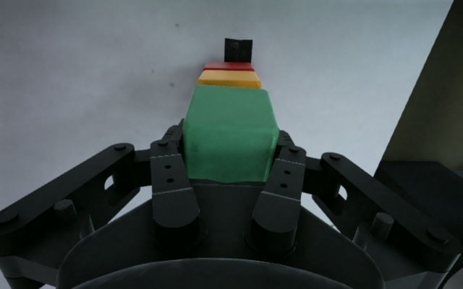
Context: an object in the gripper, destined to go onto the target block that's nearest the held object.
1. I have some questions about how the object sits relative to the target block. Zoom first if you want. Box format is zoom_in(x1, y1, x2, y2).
zoom_in(180, 40, 320, 180)
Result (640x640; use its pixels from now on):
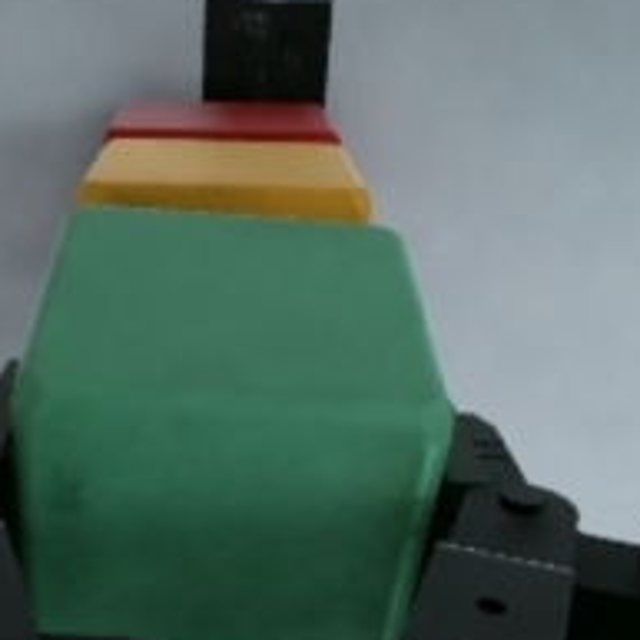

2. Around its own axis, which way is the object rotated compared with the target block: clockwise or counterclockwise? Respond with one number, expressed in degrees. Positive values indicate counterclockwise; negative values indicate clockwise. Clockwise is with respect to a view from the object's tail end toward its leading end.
-2.8

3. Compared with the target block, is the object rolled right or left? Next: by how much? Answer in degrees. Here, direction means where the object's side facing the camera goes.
2.8 degrees right

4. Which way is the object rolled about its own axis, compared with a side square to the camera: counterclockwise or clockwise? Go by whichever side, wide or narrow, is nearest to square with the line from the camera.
Clockwise

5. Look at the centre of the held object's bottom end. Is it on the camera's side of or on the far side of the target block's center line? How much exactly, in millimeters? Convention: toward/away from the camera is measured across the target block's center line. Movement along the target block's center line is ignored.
2.0 mm to the camera's side

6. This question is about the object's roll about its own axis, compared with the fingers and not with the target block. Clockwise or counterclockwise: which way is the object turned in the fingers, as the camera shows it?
clockwise

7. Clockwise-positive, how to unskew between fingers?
-1.7°

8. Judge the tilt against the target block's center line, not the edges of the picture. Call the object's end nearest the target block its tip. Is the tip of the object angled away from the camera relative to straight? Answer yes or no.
no

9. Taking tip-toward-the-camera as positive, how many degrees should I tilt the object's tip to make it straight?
-11.9 degrees
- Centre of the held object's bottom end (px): (225, 355)
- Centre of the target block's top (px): (221, 330)
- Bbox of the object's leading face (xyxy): [67, 198, 404, 485]
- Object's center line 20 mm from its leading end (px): (223, 431)
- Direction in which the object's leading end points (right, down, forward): [0.00, -0.62, 0.78]
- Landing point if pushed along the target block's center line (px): (225, 319)
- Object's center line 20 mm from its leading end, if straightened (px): (224, 405)
